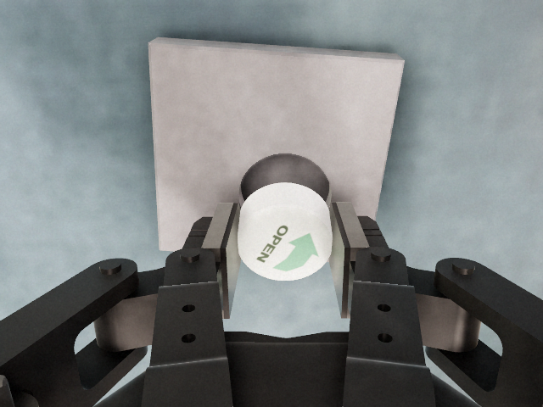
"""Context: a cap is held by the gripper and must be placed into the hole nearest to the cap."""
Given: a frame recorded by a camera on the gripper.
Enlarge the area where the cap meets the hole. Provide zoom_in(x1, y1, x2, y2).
zoom_in(240, 160, 410, 330)
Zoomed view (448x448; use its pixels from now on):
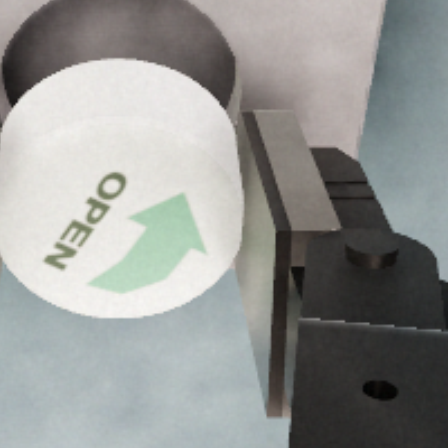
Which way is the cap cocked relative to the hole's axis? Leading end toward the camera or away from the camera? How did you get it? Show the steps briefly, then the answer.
If it were straight, the cap would be seen about 29° from end-on
It's seen about 36° from end-on
Its rear end leans 36 - 29 = 7° away from the camera, so its leading end points toward the camera
Final answer: toward
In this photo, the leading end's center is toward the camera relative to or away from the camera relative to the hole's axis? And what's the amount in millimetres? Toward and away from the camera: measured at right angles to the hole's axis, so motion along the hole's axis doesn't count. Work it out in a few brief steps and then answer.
Leading end at [117, 161], hole at [118, 96]
Gap along the axis ≈ 7.0 mm
Pushed straight in, it lands at [117, 137]
Its miss has a component of 40.4 px away from the camera
Scale that way ≈ 6.53 px/mm
Offset = 40.4 / 6.53 = 6.2 mm
Final answer: 6.2 mm away
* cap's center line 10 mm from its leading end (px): [117, 208]
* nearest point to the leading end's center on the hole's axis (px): [117, 120]
